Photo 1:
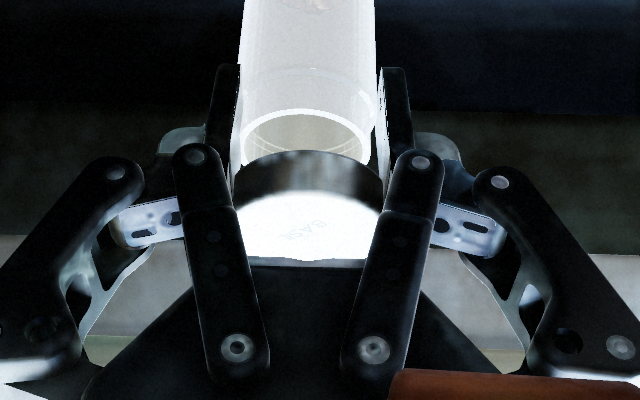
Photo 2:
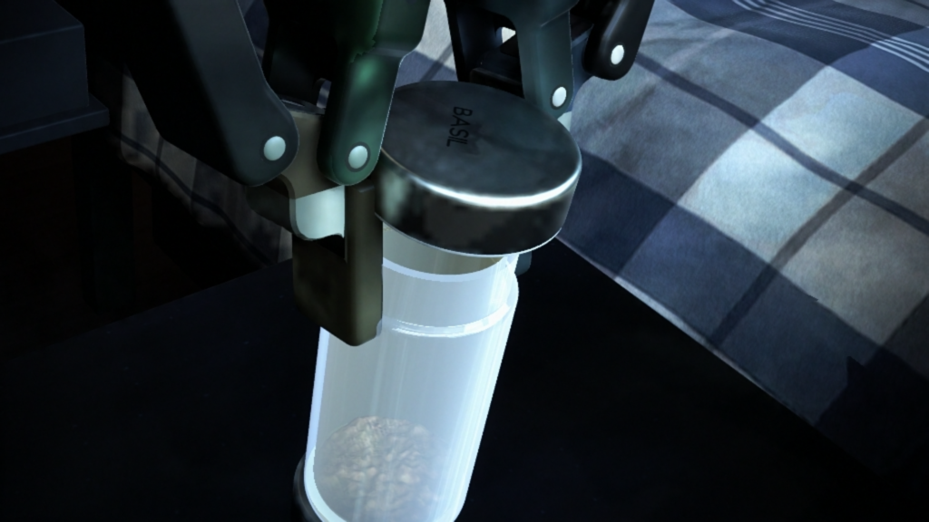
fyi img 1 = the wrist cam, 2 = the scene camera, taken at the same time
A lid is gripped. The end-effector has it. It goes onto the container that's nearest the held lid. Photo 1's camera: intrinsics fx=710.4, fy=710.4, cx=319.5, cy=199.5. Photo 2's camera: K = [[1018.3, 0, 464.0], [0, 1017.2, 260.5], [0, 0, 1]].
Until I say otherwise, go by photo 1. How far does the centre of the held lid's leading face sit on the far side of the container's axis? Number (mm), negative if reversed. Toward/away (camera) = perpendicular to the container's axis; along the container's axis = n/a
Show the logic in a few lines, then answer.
Photo 1: leading end at (307, 193), container at (303, 152)
Photo 2: leading end at (462, 190), container at (433, 224)
Let g be the gap along the axis, d the offset away from photo 1's camera, and s the offset to the right in photo 1
s ≈ 1.8 mm
In photo 1 it looks 11.5 mm out along the axis: 0.8 g + 0.6 d = 11.5
In photo 2 it looks 7.9 mm out along the axis: 0.82 g - 0.4 d + 0.41 s = 7.9
Solving: g = 11.0 mm, d = 4.6 mm
Final answer: 4.6
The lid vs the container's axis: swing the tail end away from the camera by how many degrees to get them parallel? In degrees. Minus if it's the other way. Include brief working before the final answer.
If it were straight, the lid would be seen about 56° from end-on
It's seen about 59° from end-on
Its tail end leans 59 - 56 = 3° away from the camera, so its leading end points toward the camera
Final answer: -3
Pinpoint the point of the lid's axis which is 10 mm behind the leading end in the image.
(306, 224)
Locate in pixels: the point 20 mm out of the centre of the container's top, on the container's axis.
(300, 211)
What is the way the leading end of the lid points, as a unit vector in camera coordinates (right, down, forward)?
[0.02, -0.86, 0.52]
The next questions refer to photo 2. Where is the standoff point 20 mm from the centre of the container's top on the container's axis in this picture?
(448, 144)
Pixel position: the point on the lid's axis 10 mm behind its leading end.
(471, 150)
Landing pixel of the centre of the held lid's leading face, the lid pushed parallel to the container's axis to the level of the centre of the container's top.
(453, 233)
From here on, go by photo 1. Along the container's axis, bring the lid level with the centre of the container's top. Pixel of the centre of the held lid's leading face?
(309, 162)
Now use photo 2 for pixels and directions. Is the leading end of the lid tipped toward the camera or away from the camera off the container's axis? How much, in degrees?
away, 1°
